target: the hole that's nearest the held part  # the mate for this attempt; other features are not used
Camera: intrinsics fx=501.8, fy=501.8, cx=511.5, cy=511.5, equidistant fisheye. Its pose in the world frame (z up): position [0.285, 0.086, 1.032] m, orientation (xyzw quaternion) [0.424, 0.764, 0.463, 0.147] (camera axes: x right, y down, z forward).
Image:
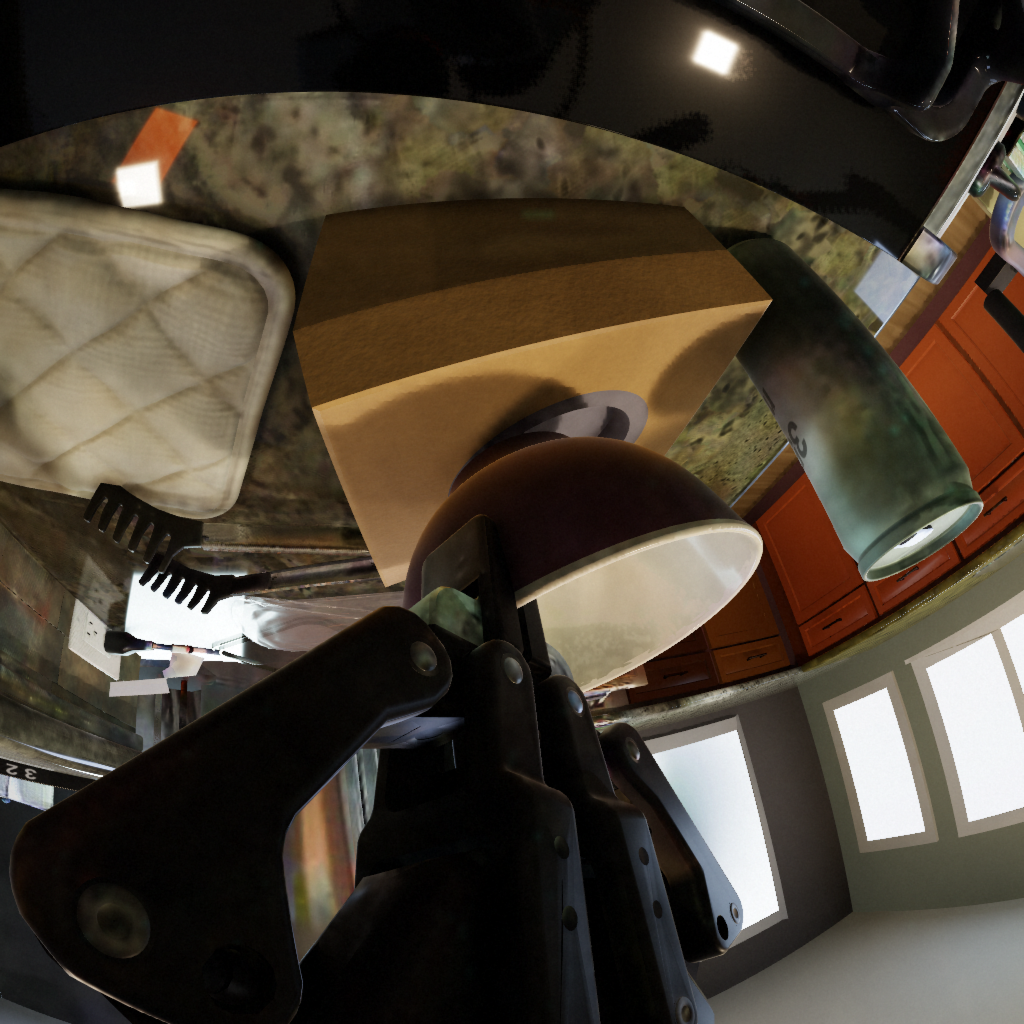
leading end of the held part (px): [518, 484]
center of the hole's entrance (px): [552, 462]
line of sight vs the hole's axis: 68°
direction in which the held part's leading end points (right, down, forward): [-0.35, -0.76, 0.54]
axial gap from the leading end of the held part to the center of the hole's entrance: 9 mm
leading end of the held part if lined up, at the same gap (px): [562, 481]
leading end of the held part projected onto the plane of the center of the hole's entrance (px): [508, 464]
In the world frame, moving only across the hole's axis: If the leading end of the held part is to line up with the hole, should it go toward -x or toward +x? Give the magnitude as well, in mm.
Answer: -x, 2 mm
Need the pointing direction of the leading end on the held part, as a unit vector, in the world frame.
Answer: [0.15, -0.12, -0.98]
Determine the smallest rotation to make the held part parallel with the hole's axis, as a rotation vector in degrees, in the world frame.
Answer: [-11, 8, -3]
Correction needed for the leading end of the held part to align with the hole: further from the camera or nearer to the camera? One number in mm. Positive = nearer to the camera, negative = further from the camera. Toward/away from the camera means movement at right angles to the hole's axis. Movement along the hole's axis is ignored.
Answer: -17
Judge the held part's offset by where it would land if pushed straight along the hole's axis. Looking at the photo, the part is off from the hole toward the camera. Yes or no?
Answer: Yes
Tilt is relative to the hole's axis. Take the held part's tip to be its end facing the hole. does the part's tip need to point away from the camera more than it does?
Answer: no
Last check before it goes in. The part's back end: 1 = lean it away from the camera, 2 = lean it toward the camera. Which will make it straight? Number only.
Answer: 1
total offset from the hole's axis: 23 mm
